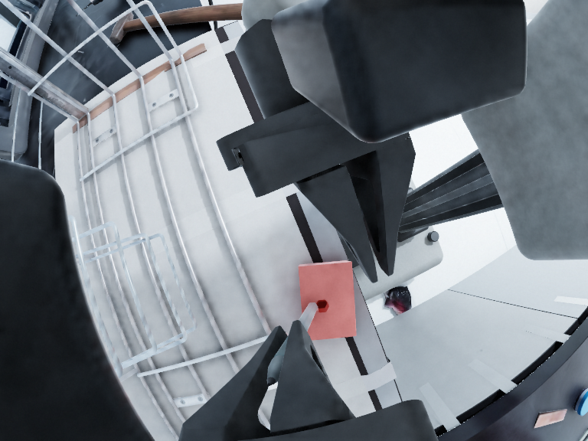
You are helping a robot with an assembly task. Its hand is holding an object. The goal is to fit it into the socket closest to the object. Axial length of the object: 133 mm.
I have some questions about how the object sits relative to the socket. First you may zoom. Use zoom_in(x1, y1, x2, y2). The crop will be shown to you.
zoom_in(270, 250, 370, 350)
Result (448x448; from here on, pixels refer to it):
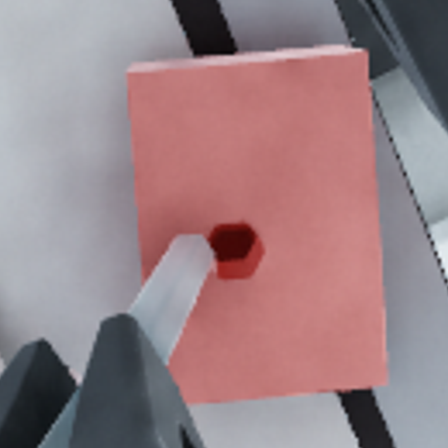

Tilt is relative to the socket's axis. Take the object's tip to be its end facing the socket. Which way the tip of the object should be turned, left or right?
It should be turned to the left.

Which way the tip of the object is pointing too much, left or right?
It points too much to the right.

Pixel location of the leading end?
(190, 255)

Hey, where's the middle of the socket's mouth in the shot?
(233, 251)

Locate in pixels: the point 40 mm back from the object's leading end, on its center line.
(160, 311)

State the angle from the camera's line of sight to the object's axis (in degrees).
13.8 degrees

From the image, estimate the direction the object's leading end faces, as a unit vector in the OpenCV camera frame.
[0.18, 0.10, 0.98]

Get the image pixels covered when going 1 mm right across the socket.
5.4

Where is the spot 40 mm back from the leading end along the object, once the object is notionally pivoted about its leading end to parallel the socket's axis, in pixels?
(195, 308)

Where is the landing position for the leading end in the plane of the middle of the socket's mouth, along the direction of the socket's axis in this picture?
(190, 250)

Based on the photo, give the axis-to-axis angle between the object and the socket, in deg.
7.3 degrees

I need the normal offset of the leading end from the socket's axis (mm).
8.0 mm
